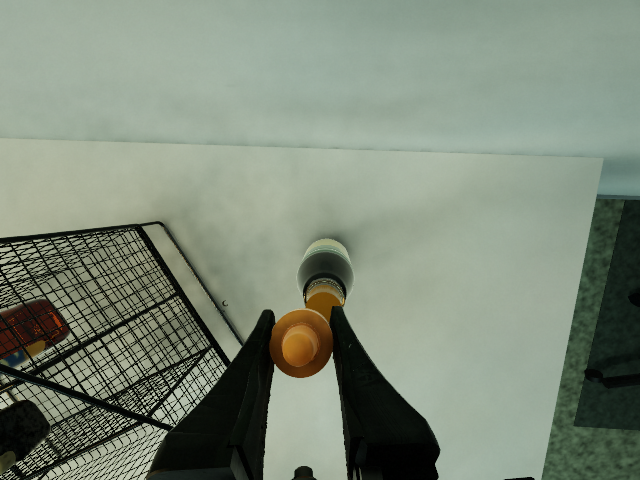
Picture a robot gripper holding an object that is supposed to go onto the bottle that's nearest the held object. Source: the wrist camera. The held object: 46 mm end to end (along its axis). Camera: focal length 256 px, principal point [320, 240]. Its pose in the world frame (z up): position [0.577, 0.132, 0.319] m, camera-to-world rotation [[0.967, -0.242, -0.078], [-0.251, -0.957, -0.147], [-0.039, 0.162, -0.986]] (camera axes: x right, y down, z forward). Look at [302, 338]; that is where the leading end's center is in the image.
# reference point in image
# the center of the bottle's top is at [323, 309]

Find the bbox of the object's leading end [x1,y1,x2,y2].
[273, 308, 332, 371]
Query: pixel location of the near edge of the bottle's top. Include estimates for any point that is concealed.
[325, 292]
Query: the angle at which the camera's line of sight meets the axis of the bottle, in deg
25
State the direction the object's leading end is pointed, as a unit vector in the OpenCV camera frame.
[-0.03, 0.27, 0.96]
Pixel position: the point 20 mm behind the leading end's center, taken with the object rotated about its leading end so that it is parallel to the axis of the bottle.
[298, 362]
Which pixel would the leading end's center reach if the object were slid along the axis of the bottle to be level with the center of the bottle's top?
[309, 306]
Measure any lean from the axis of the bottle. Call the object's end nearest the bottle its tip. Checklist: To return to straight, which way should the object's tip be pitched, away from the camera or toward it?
The tip should be pitched 25° toward the camera.
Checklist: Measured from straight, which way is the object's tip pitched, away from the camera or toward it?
The tip is pitched 25° away from the camera.
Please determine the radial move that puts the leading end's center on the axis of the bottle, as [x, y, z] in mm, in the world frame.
[9.2, -4.3, 0.0]
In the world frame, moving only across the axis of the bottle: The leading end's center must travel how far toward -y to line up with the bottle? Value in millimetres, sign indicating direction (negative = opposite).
4
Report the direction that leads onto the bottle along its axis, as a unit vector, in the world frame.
[0.00, 0.00, -1.00]
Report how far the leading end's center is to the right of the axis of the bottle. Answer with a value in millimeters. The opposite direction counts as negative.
-10
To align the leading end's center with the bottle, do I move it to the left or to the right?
Right
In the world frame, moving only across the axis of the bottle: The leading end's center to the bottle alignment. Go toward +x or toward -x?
+x
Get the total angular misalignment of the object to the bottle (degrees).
25
